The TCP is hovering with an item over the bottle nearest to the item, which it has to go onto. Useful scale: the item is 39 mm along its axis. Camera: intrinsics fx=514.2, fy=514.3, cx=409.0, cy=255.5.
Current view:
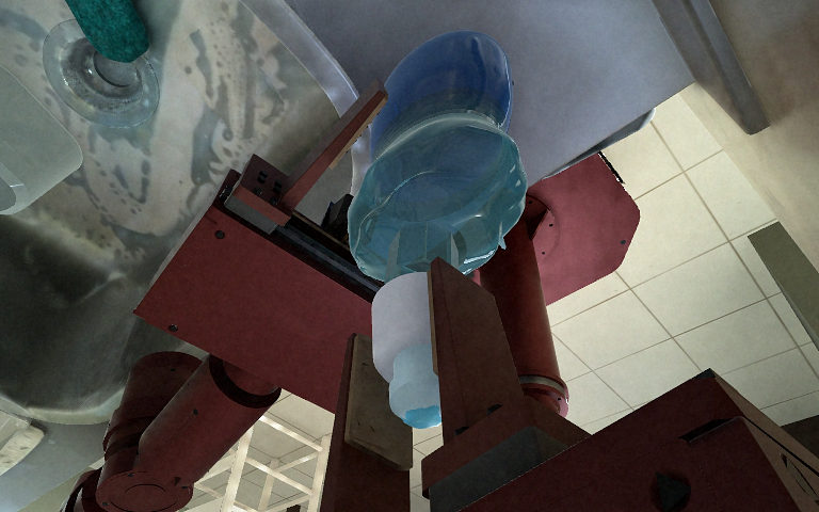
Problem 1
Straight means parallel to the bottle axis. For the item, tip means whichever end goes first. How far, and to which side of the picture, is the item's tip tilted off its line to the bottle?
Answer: 7.0° to the left
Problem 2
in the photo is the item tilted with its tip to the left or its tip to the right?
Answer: left
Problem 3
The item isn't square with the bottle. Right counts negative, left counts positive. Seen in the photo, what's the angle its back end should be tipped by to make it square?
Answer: 7.0°
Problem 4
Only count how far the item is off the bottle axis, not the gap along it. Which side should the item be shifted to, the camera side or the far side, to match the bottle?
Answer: The far side, 2 mm.
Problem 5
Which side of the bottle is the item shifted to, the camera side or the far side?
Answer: The camera side, 2 mm.
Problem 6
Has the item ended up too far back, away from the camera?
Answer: No
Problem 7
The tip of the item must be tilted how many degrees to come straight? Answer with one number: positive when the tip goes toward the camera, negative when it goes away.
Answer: +1.9°
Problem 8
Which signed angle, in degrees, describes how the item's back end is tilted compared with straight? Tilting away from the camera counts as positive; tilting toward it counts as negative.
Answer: -1.9°
